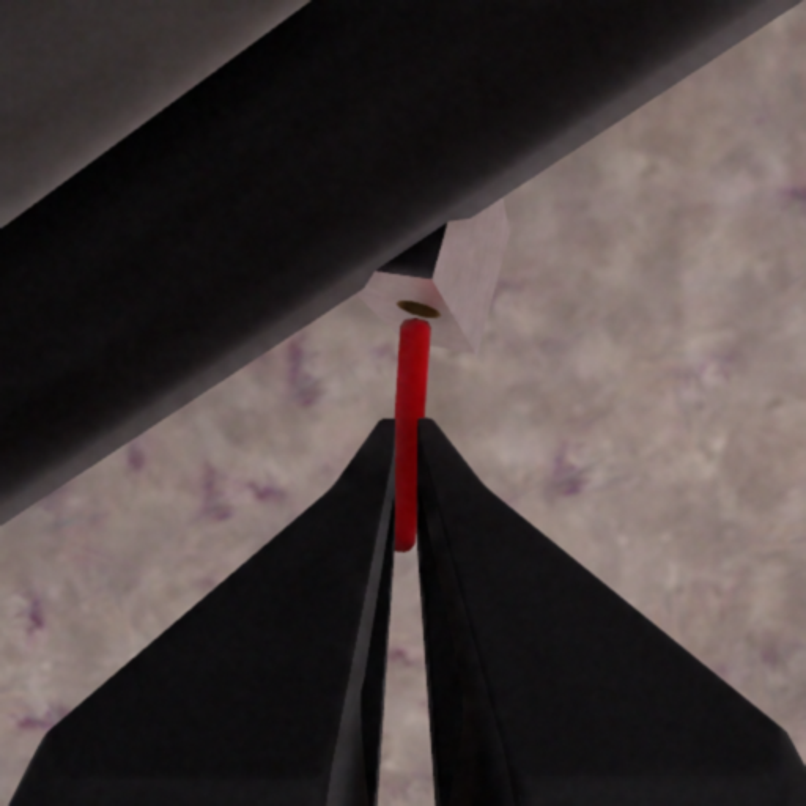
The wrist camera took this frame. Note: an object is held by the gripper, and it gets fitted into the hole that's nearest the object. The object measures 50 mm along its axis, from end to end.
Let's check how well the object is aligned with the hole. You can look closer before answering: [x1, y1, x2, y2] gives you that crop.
[260, 220, 520, 480]
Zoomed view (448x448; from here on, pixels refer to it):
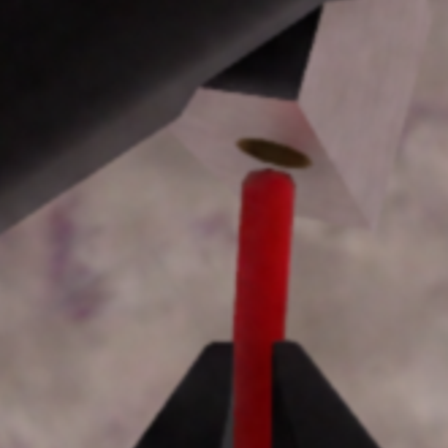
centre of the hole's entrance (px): x=273, y=153
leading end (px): x=269, y=168
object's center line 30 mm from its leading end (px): x=253, y=416
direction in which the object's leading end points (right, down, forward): [0.06, -0.99, -0.15]
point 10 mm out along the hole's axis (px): x=251, y=232
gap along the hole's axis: 2.6 mm
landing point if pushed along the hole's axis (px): x=275, y=147
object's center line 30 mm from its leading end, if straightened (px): x=199, y=417

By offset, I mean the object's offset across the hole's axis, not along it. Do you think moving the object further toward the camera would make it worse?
Yes

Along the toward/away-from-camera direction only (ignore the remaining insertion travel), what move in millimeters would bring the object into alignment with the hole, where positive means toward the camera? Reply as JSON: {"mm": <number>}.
{"mm": -2.9}

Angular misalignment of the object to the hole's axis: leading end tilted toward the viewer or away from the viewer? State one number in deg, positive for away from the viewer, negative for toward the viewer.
-15

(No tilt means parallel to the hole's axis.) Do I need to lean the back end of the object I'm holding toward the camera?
Yes.

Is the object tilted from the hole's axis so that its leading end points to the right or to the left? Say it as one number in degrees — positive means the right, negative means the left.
-12

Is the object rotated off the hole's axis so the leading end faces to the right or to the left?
left
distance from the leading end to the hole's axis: 2.9 mm
